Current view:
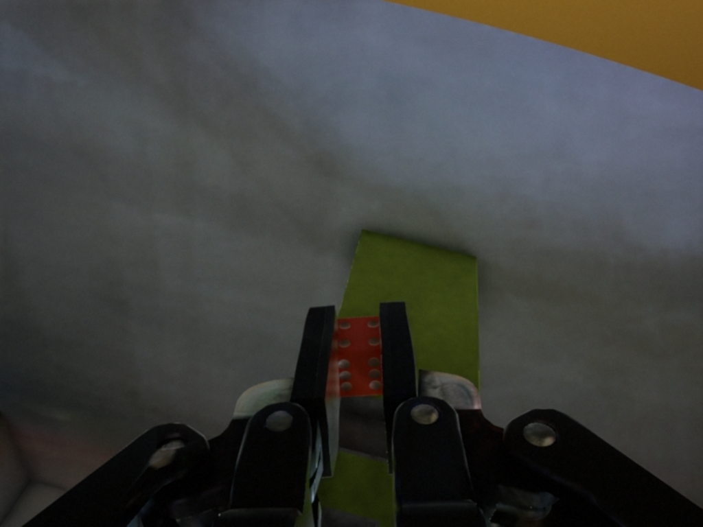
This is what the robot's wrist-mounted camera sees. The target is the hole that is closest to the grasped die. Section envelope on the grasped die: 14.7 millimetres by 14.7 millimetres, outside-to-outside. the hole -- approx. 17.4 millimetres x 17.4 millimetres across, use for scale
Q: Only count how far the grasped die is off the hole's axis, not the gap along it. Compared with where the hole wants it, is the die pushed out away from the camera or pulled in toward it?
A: Pushed out
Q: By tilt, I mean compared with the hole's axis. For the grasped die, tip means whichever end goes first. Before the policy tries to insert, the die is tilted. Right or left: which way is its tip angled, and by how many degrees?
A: Right, 16 degrees
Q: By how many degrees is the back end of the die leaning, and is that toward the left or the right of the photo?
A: 16°, toward the left.
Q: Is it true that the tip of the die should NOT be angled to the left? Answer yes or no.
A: no
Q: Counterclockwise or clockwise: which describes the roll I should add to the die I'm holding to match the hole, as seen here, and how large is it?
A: Clockwise, 9°.
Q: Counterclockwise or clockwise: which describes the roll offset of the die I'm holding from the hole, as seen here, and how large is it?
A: Counterclockwise, 9°.
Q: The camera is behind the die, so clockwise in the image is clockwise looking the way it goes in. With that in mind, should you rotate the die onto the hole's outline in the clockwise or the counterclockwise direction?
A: Rotate it in the clockwise direction.
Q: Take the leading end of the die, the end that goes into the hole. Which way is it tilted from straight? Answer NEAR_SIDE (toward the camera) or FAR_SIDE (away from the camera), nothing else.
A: NEAR_SIDE
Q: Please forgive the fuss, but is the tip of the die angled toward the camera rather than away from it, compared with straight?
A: Yes
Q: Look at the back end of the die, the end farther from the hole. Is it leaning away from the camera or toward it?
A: Away
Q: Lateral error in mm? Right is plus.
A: -5.1 mm
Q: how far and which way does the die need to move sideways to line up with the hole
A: 5.1 mm right
